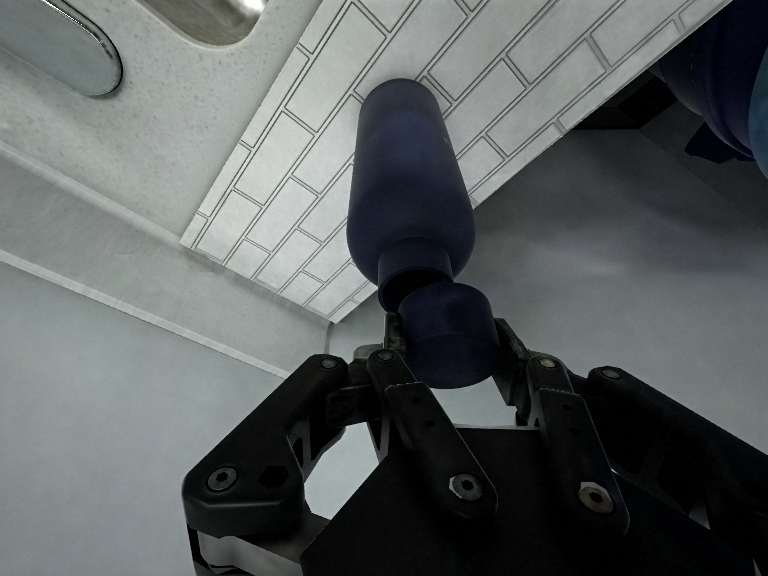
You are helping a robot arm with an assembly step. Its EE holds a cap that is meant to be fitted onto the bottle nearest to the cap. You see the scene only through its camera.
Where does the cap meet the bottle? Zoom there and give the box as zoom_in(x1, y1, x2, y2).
zoom_in(310, 200, 560, 450)
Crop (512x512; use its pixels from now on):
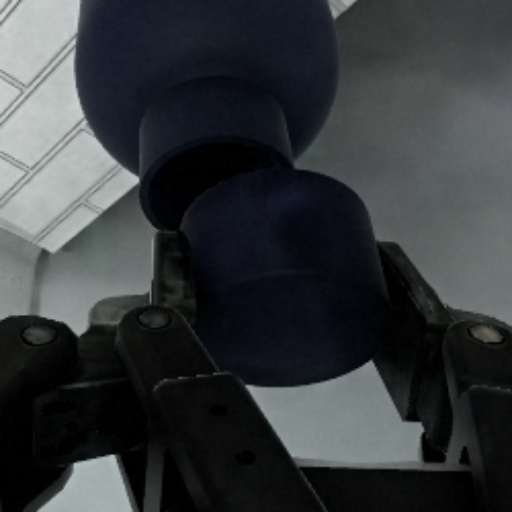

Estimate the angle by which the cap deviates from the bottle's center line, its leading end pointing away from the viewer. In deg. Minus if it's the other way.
-1

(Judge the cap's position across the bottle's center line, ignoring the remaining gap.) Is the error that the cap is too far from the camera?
Yes

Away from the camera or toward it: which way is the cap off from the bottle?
away

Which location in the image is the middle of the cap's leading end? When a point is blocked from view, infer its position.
(273, 232)

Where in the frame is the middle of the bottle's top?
(218, 195)

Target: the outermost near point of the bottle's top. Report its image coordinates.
(208, 136)

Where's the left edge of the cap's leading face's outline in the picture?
(179, 241)

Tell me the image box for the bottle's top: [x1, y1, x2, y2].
[140, 136, 298, 246]

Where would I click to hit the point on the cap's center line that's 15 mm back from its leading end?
(279, 286)

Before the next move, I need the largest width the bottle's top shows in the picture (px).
158

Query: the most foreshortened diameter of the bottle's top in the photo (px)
110

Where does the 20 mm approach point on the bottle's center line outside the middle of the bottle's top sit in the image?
(225, 263)

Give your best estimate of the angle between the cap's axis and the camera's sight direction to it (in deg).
50

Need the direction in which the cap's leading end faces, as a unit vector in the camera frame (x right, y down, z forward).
[0.02, -0.72, 0.69]

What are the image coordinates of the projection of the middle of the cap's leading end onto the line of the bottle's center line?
(221, 222)

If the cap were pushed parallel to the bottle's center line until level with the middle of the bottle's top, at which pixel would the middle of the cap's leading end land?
(268, 204)
